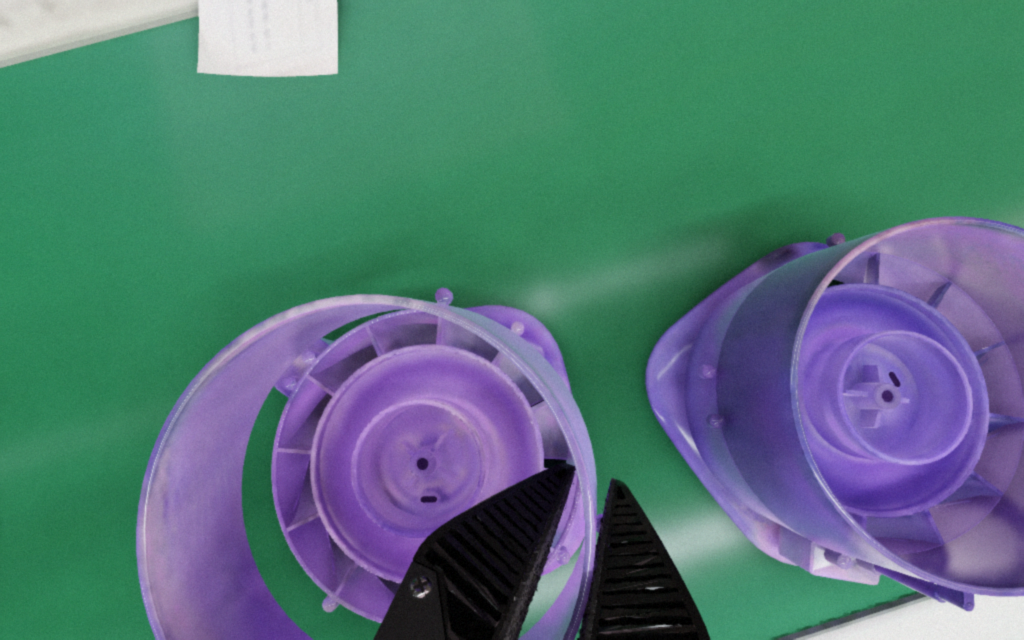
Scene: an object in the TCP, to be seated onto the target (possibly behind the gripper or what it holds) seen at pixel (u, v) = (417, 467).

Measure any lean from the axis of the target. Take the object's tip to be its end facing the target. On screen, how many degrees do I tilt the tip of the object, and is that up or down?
3°, down
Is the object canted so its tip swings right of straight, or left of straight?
Right
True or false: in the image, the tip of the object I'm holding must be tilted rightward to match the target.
False
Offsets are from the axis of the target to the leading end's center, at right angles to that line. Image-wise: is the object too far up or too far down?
Too far down
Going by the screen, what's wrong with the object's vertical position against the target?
It's low
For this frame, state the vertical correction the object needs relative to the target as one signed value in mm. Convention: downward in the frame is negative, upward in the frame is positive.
+4.2 mm
